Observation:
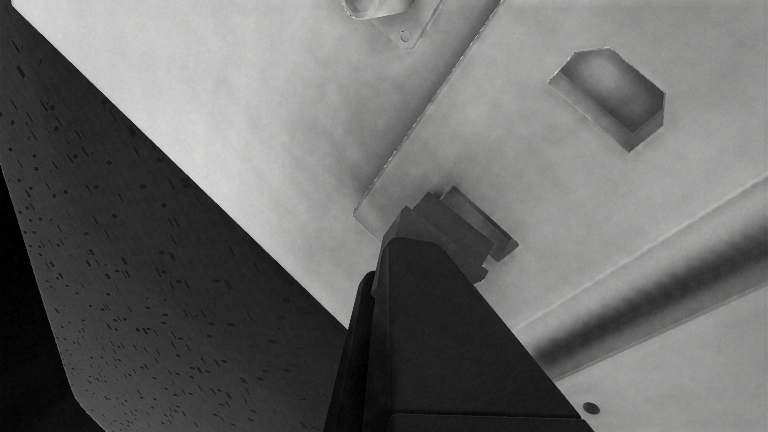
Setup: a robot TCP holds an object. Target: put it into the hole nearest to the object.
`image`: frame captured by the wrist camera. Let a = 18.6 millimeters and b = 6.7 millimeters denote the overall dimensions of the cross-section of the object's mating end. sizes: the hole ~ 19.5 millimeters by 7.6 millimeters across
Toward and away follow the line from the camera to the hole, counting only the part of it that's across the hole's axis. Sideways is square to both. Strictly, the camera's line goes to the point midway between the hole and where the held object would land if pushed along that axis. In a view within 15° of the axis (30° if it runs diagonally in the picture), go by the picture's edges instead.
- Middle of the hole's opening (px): [475, 224]
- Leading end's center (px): [453, 225]
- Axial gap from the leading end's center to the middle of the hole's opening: 1.8 mm
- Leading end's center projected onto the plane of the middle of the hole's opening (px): [456, 221]
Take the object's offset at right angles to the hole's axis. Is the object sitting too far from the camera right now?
Yes
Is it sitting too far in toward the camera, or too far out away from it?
Too far out away from it
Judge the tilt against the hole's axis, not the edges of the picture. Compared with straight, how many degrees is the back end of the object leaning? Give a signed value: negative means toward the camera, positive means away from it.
+6°
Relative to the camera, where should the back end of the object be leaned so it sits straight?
Toward the camera
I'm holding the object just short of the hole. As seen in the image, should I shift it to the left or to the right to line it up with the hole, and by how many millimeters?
To the right, 3.6 mm
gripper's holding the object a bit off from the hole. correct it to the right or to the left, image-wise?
to the right
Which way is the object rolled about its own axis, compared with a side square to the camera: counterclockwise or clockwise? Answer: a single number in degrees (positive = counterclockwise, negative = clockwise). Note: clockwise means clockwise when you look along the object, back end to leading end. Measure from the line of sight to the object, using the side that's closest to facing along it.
-4
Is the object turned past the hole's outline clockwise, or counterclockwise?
counterclockwise
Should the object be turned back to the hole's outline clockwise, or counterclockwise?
clockwise
